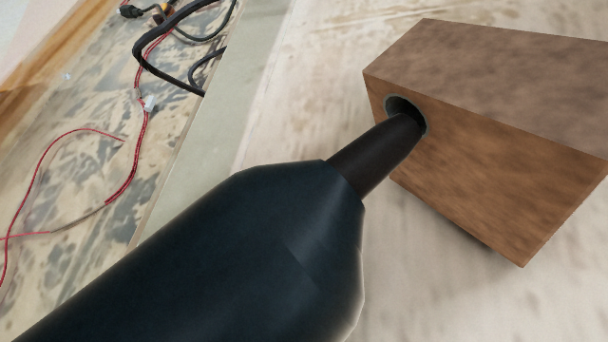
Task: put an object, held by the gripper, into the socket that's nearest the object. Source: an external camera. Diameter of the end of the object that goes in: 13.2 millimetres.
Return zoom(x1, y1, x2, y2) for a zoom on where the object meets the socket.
zoom(230, 30, 470, 270)
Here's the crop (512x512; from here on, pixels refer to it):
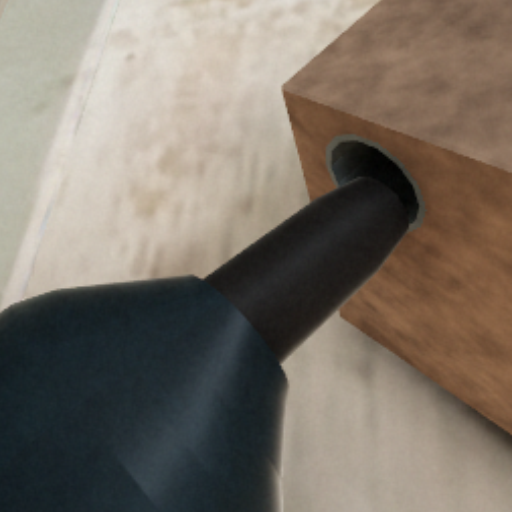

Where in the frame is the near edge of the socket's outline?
(395, 162)

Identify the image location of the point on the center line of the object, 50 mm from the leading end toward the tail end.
(83, 450)

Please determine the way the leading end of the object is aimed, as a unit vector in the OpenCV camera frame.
[0.78, -0.61, 0.16]

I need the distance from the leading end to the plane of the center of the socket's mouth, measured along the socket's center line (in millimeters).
2.1 mm

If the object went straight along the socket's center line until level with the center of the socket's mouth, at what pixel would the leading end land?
(388, 198)

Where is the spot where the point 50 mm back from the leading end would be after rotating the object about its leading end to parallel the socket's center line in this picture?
(99, 465)

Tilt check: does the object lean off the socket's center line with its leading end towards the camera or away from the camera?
Away

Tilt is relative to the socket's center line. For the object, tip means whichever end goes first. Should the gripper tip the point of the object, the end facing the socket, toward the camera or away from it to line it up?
Toward the camera

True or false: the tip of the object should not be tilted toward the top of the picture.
False

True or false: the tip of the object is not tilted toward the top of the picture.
True

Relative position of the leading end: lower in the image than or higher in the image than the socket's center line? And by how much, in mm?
Lower, 2.8 mm
